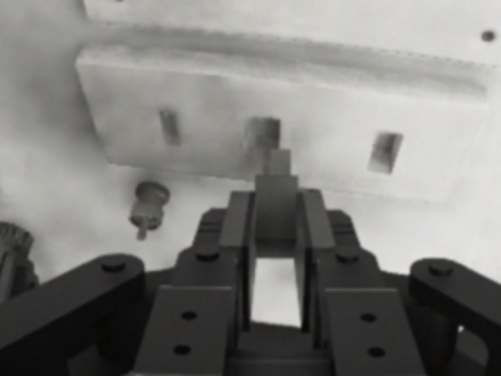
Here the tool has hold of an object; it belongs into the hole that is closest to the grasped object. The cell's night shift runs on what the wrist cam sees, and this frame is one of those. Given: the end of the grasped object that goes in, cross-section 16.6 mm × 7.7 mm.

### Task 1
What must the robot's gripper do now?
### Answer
Tilt the object's tail end 7.5° left and 10.9° to the near side, pivoting on its leading end. Move the object 5 mm left. Then push it straight in.
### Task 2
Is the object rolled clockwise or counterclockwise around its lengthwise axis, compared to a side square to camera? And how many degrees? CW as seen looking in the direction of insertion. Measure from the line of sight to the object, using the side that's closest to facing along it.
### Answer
Clockwise, 0.5°
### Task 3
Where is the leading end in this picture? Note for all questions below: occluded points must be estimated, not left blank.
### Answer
(276, 160)
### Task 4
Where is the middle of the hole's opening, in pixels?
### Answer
(261, 138)
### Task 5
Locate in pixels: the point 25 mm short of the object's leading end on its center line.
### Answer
(275, 243)
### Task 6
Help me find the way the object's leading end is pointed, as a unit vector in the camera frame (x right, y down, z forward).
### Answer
[0.02, -0.92, 0.40]
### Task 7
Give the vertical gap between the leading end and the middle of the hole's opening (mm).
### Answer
7 mm
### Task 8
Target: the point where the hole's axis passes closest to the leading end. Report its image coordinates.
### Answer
(258, 158)
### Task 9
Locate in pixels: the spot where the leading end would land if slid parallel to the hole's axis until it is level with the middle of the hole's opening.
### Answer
(279, 141)
